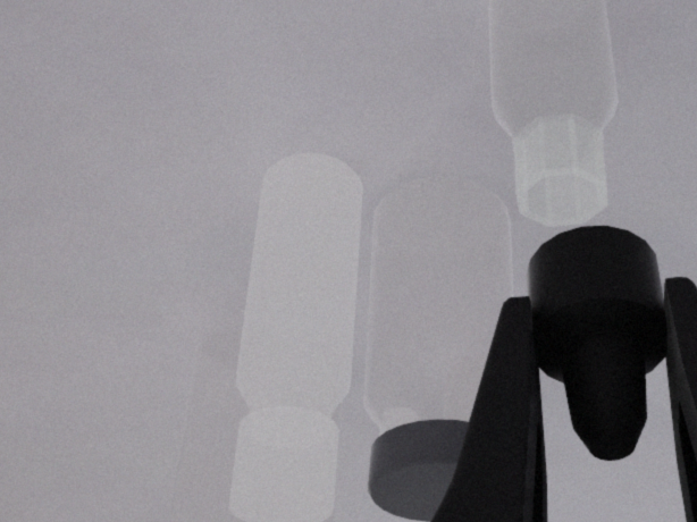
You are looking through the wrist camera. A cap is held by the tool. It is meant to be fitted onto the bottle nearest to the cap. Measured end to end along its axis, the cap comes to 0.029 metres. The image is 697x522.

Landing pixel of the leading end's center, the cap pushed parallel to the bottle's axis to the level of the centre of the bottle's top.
(585, 198)
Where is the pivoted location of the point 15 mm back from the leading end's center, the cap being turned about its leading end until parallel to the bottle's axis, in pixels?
(601, 365)
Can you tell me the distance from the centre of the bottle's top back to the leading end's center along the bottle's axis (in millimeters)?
13
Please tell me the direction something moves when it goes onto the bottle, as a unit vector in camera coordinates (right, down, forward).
[-0.04, -0.78, 0.62]
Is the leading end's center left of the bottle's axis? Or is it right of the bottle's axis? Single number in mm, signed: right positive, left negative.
3
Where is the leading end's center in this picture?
(592, 272)
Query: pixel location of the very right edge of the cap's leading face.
(658, 266)
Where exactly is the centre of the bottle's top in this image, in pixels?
(561, 198)
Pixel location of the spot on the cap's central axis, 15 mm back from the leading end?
(600, 356)
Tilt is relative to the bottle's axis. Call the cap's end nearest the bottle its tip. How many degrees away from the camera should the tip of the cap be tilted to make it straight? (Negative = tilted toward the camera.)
-8°
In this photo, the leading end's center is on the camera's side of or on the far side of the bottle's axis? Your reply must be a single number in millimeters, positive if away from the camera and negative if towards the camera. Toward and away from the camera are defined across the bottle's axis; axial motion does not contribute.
0
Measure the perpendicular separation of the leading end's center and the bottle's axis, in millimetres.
3
